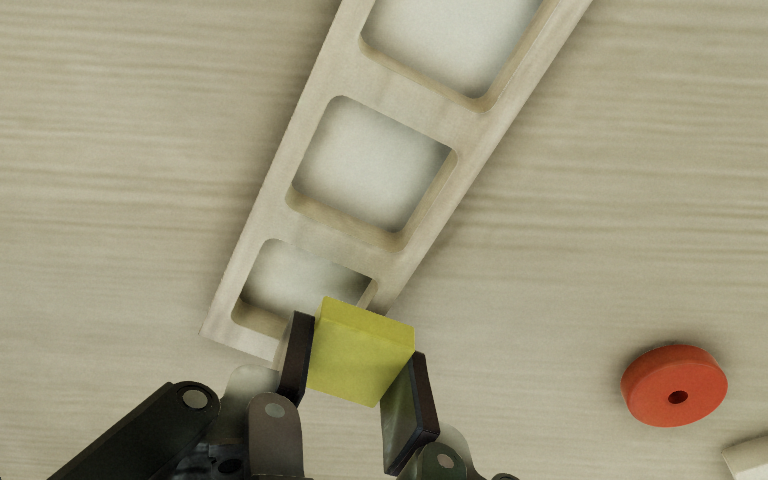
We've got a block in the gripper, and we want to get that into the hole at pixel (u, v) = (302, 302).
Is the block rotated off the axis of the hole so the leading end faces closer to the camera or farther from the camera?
closer
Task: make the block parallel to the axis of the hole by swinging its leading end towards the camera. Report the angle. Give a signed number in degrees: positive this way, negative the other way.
-3
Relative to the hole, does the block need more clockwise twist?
Yes.
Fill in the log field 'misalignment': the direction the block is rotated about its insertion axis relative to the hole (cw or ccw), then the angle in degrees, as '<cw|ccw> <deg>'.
ccw 2
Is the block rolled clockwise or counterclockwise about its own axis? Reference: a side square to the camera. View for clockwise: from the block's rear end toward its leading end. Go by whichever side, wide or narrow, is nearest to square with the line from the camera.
clockwise
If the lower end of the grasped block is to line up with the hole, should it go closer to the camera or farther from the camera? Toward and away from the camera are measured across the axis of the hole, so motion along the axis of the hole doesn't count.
closer
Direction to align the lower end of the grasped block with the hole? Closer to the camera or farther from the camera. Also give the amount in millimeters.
closer, 7.5 mm
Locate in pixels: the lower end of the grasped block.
(351, 341)
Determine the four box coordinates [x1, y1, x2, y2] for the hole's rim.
[227, 234, 382, 360]
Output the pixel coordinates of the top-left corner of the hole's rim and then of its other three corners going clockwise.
(267, 234), (382, 282), (333, 360), (227, 320)
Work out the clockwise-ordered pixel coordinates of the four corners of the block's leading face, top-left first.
(324, 293), (415, 325), (375, 384), (290, 356)
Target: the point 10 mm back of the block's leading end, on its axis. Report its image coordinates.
(349, 365)
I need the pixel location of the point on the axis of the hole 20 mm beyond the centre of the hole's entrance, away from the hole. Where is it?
(293, 344)
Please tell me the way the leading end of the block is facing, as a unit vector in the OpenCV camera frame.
[0.03, -0.58, 0.81]
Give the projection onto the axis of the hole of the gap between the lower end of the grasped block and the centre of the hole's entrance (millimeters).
7.5 mm
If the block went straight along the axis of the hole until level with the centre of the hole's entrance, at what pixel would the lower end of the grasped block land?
(353, 326)
